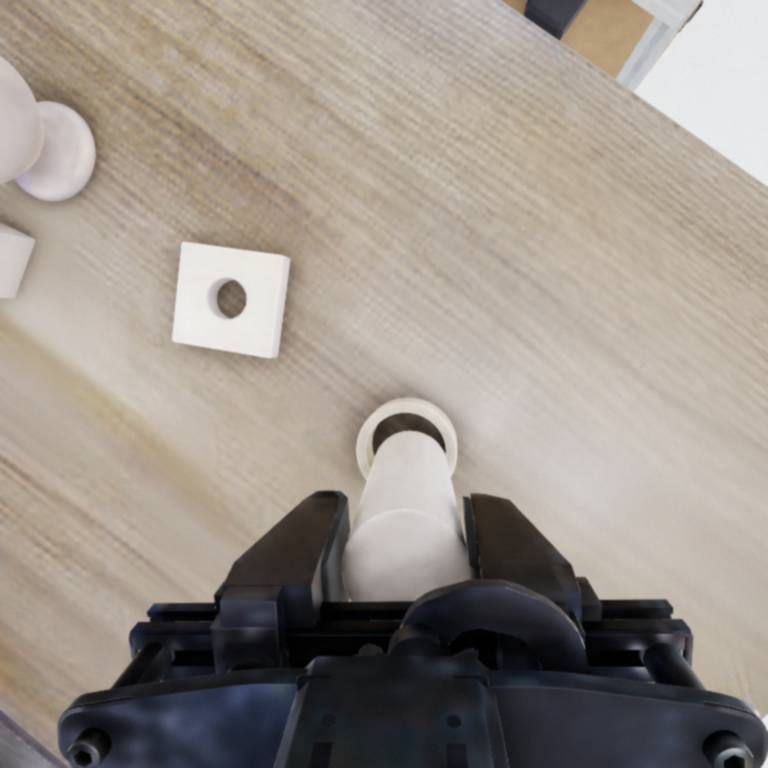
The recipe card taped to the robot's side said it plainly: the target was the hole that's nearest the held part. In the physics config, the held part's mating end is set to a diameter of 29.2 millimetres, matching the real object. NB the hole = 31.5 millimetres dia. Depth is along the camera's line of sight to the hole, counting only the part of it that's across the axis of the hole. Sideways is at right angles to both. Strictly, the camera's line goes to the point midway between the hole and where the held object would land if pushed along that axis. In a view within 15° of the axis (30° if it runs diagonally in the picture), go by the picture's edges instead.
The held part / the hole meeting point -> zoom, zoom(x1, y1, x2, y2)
zoom(320, 370, 580, 630)
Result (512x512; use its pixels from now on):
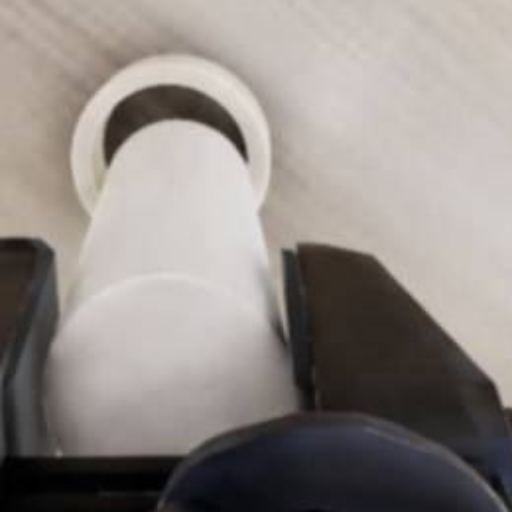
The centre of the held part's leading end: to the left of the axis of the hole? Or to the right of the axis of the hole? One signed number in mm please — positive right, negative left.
3.7
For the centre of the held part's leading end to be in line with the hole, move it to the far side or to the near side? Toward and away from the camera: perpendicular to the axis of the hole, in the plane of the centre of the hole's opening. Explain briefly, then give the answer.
Leading end at (177, 190), hole at (168, 162)
Gap along the axis ≈ 3.4 mm
Pushed straight in, it lands at (179, 186)
Its miss has a component of 18.0 px to the far side
Scale that way ≈ 4.75 px/mm
Offset = 18.0 / 4.75 = 3.8 mm
=> near side
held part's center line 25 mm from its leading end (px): (175, 228)
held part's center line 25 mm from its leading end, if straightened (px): (165, 227)
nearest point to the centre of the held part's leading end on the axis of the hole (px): (167, 166)
